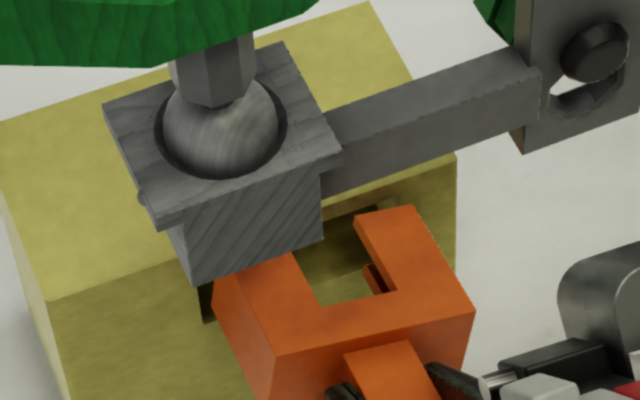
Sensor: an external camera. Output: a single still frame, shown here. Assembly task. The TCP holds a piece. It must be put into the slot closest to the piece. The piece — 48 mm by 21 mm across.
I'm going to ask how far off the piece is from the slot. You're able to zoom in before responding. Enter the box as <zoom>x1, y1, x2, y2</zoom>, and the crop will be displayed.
<zoom>120, 40, 480, 400</zoom>
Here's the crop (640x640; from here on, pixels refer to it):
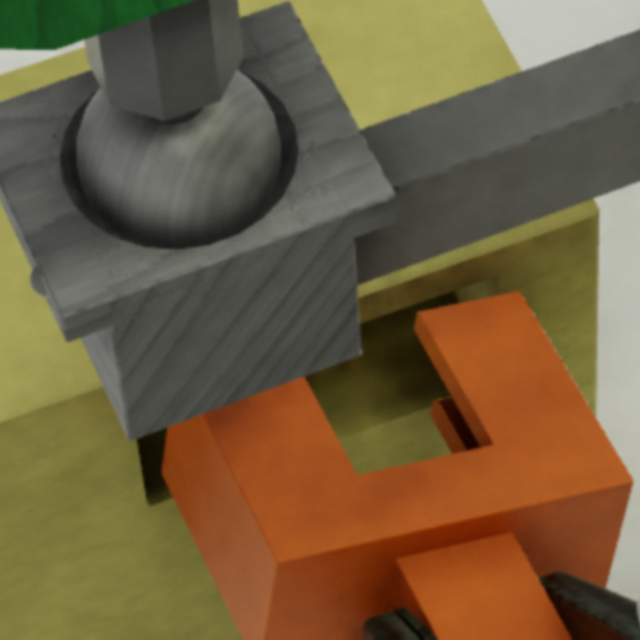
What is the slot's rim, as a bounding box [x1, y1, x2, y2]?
[130, 275, 500, 506]
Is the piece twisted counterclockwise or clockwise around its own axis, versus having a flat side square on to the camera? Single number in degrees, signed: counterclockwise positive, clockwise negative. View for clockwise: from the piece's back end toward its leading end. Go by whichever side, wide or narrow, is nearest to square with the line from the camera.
-26
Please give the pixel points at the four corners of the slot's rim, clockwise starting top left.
(130, 403), (498, 275), (500, 381), (147, 506)
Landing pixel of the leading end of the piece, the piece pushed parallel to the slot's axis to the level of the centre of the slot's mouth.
(324, 346)
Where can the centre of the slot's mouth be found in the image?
(321, 392)
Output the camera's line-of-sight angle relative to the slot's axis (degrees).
57
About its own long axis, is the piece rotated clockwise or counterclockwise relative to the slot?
Clockwise
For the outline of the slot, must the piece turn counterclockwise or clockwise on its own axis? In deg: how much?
12° counterclockwise
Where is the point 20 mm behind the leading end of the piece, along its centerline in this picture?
(400, 491)
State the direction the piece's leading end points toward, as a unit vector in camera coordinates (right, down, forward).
[-0.38, -0.68, 0.63]
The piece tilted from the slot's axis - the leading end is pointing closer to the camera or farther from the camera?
Farther
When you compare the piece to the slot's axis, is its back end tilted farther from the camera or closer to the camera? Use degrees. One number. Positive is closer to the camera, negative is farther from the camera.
5
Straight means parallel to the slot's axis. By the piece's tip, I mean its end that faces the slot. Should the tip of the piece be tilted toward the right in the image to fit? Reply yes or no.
yes
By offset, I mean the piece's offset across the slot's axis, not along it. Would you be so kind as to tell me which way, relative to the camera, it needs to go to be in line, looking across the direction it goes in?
Away from the camera
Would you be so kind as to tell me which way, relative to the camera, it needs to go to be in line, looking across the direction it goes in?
Away from the camera
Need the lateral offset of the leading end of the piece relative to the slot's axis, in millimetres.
9.9
